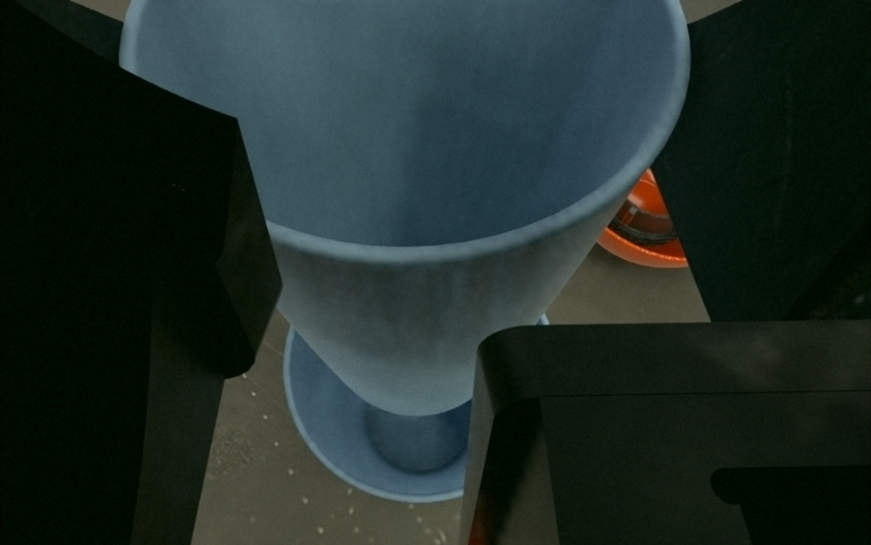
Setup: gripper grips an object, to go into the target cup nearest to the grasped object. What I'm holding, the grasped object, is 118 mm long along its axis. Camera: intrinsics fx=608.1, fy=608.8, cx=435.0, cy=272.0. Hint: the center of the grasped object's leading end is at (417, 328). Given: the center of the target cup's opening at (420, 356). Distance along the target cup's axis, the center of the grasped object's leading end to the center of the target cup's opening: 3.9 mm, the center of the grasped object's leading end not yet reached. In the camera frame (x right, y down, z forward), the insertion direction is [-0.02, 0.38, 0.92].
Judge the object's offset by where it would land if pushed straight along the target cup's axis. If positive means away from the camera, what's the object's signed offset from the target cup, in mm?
+7.8 mm
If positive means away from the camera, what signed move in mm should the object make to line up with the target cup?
-7.8 mm
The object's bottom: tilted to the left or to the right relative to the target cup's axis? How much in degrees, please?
0°
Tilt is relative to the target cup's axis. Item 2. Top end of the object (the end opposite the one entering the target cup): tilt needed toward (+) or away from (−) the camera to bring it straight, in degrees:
5°
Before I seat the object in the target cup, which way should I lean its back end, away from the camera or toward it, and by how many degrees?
Toward the camera, by 5 degrees.
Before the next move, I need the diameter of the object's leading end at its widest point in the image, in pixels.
177
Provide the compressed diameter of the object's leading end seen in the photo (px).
164
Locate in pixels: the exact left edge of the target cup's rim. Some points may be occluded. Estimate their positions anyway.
(289, 357)
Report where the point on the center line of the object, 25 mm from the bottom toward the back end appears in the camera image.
(416, 294)
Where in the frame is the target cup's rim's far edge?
(420, 238)
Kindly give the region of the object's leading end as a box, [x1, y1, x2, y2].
[328, 251, 505, 416]
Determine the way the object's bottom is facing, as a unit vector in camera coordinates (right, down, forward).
[-0.01, 0.46, 0.89]
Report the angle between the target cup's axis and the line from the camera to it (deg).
15
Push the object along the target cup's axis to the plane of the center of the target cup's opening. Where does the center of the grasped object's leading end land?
(417, 332)
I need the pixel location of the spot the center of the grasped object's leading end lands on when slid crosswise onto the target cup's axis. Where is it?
(420, 352)
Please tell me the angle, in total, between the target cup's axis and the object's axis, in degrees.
5
